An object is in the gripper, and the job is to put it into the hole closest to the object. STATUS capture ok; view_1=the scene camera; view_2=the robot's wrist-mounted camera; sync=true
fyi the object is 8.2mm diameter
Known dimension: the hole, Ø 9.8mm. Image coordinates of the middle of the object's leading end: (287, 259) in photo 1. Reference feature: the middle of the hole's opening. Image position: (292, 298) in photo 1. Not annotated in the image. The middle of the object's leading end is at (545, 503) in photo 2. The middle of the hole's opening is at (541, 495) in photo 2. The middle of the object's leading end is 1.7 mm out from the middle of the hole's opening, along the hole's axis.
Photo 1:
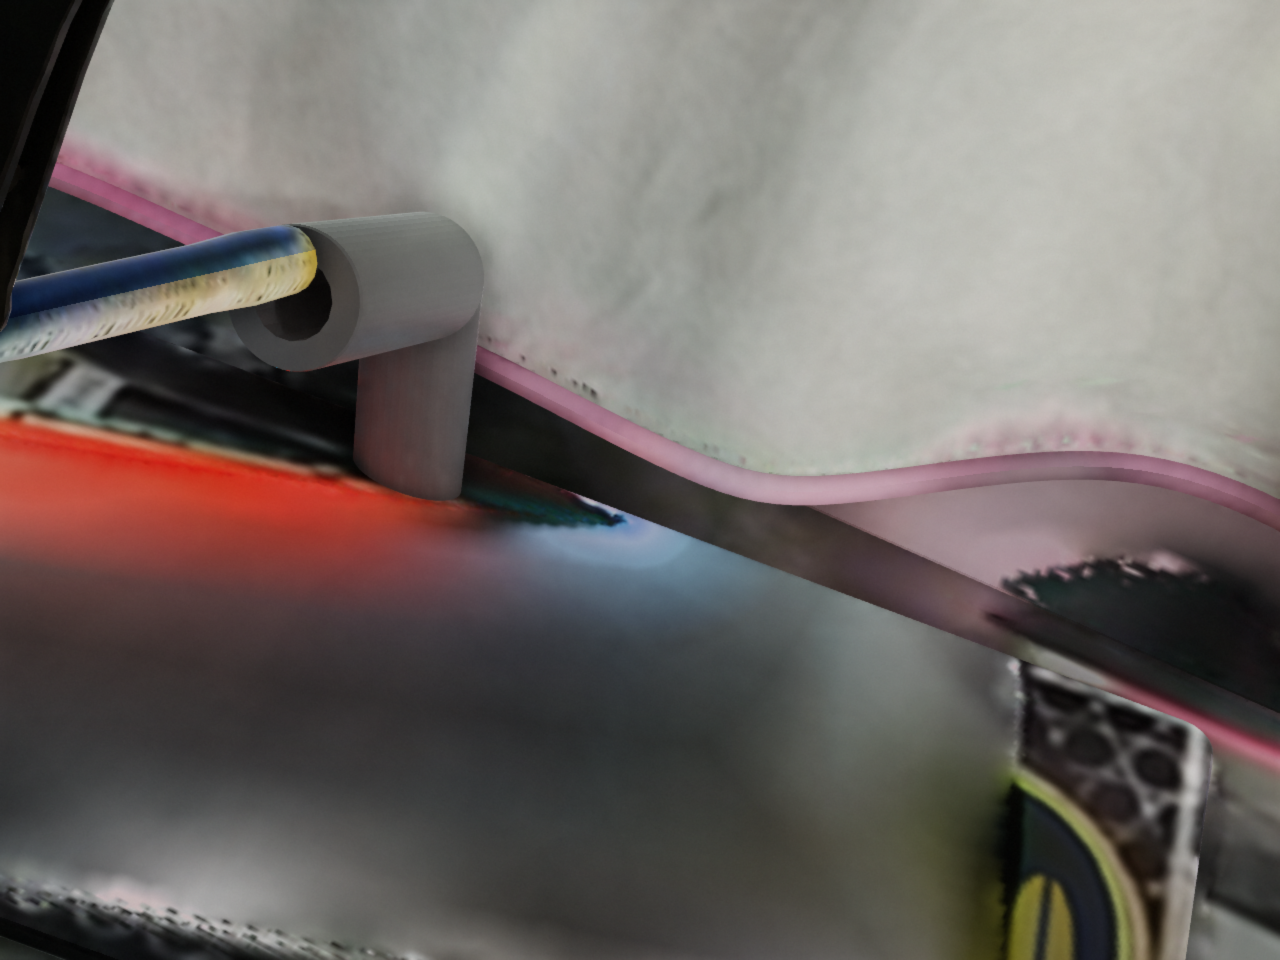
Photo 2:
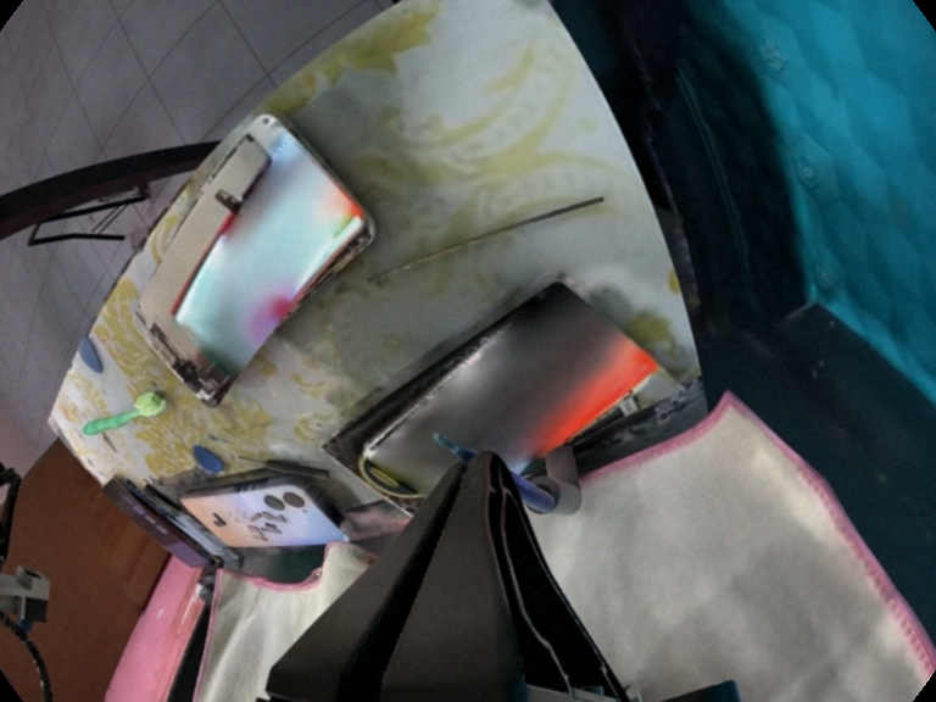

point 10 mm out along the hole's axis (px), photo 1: (253, 305)
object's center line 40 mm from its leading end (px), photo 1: (69, 308)
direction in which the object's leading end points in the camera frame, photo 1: [0.38, -0.21, 0.90]
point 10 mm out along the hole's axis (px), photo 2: (533, 493)
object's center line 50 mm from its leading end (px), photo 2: (500, 476)
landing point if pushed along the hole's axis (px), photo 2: (546, 503)
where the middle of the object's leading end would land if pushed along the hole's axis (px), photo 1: (293, 258)
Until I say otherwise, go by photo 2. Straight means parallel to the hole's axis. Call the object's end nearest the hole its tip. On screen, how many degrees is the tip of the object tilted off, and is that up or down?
7°, down
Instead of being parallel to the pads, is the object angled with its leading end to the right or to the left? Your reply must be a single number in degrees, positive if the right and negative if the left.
-3
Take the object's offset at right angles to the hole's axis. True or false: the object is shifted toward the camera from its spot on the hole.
True
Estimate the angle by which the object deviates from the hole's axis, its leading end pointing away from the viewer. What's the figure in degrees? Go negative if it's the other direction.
1
